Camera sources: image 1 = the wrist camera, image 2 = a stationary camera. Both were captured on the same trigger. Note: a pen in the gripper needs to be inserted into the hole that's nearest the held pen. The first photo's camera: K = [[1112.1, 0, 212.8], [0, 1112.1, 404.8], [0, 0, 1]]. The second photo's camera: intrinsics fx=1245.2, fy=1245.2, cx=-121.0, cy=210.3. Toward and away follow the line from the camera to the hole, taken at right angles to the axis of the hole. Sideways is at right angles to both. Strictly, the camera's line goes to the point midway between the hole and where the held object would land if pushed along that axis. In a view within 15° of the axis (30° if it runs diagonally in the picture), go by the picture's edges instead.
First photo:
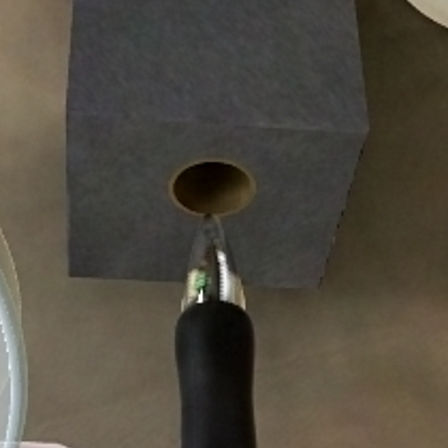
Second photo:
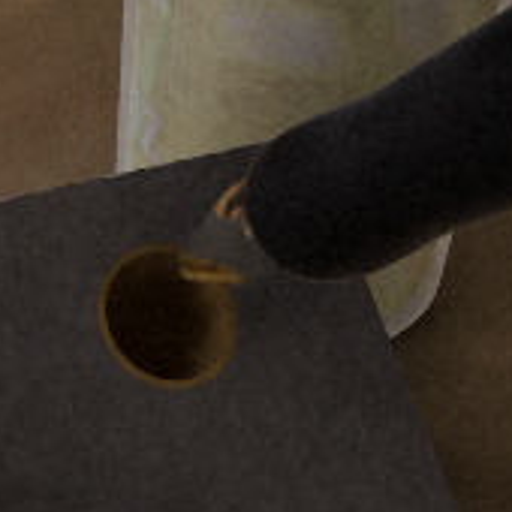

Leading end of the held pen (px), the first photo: [210, 217]
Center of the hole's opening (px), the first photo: [212, 188]
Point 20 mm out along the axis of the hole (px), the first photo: [214, 290]
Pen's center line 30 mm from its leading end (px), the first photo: [216, 390]
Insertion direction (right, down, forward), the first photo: [-0.02, -0.86, 0.50]
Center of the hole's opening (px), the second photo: [167, 315]
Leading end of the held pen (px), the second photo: [189, 266]
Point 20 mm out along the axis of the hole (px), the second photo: [274, 255]
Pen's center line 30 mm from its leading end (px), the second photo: [405, 164]
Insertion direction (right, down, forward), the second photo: [-0.21, 0.31, 0.93]
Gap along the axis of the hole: 8.2 mm
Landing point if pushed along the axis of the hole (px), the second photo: [151, 289]
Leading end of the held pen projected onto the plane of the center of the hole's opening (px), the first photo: [209, 177]
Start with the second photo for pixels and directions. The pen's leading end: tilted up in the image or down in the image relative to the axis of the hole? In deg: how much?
Up, 3°
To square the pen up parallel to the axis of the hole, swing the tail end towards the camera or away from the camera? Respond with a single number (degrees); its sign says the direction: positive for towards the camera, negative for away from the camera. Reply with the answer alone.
0
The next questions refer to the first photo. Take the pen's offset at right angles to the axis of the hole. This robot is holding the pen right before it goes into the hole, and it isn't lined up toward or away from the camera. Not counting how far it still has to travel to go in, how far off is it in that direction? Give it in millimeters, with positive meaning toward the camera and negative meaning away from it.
+2.8 mm
